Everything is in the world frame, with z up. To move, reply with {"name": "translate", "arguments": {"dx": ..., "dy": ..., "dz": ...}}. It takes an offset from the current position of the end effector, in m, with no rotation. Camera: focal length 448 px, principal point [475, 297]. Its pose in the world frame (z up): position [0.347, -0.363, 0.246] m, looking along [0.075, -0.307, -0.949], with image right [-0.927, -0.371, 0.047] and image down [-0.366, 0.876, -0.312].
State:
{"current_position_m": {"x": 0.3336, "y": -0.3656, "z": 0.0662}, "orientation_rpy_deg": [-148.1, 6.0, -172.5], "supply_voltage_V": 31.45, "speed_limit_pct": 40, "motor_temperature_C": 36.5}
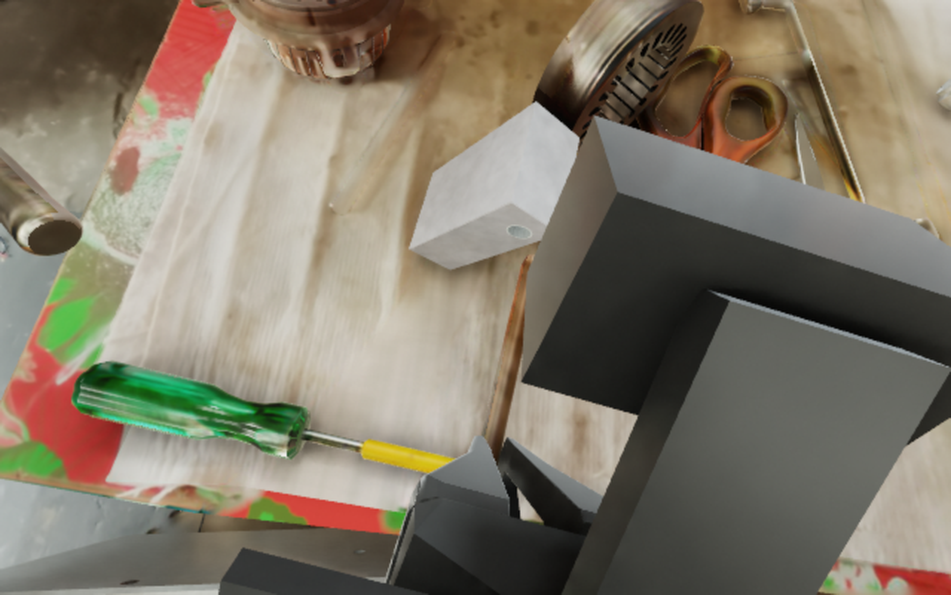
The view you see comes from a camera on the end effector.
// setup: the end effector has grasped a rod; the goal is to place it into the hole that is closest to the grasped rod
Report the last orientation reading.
[-148.1, 6.0, -172.5]
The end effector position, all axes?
{"x": 0.3336, "y": -0.3656, "z": 0.0662}
